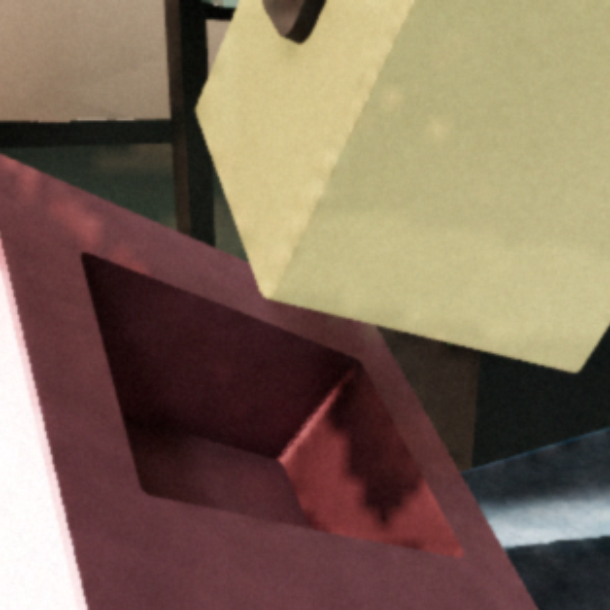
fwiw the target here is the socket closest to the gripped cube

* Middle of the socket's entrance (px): (275,410)
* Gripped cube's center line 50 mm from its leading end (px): (498,35)
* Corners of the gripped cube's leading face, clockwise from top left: (182,105), (467,213), (585,385), (260,299)
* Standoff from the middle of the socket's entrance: 37.7 mm
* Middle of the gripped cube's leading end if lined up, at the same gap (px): (379,273)

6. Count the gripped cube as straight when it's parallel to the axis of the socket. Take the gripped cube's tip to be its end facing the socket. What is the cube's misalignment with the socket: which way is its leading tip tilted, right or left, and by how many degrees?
Right, 8 degrees

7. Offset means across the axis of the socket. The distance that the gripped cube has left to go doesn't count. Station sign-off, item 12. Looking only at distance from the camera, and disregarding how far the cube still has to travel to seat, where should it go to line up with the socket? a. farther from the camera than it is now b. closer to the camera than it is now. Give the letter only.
b

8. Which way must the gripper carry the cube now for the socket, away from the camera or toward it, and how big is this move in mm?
Toward the camera, 18.1 mm.

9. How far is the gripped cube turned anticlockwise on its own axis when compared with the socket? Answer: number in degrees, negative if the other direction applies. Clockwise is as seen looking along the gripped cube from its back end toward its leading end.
-3

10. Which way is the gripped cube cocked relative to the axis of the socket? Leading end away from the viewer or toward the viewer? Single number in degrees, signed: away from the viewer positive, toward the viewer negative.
6

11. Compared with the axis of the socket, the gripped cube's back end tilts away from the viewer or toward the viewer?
Toward
